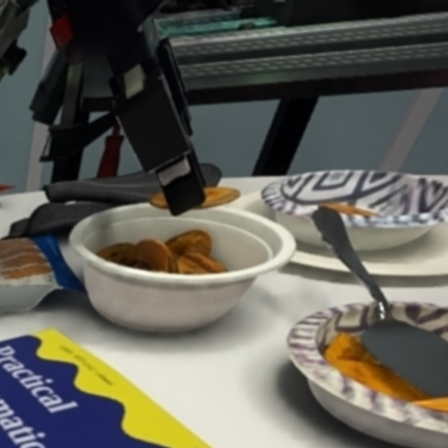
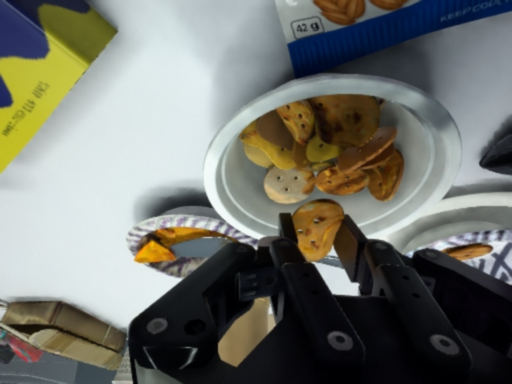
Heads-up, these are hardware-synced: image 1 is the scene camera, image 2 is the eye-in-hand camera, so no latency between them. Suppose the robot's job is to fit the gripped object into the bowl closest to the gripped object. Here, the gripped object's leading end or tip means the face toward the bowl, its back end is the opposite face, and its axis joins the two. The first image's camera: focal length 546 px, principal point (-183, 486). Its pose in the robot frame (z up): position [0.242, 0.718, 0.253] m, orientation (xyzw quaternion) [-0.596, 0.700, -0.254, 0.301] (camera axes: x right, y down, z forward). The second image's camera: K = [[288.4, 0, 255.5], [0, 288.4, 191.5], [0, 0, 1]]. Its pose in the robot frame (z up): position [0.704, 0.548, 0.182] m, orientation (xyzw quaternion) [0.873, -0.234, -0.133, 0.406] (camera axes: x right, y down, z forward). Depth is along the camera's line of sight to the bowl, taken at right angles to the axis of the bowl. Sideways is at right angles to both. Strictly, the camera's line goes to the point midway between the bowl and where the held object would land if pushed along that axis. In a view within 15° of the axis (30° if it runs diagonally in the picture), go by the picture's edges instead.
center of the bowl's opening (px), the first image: (175, 236)
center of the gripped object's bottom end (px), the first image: (191, 201)
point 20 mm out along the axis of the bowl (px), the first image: (184, 209)
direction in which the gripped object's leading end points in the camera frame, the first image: [0.26, 0.68, 0.69]
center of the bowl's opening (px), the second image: (323, 191)
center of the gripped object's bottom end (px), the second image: (311, 230)
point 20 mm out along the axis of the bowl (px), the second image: (326, 216)
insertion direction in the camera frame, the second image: [0.04, -0.77, 0.63]
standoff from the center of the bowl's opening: 28.6 mm
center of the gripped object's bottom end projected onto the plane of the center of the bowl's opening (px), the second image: (307, 193)
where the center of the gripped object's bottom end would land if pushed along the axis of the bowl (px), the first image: (179, 241)
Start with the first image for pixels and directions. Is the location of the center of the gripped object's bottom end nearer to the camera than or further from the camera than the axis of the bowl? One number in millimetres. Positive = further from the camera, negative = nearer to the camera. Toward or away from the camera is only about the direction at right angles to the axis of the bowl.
-9.6
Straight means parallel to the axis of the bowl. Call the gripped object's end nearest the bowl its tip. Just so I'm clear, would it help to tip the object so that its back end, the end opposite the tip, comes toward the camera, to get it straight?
No
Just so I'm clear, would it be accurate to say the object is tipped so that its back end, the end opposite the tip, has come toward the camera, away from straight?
Yes
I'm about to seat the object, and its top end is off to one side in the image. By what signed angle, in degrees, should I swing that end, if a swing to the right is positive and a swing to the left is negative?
6°
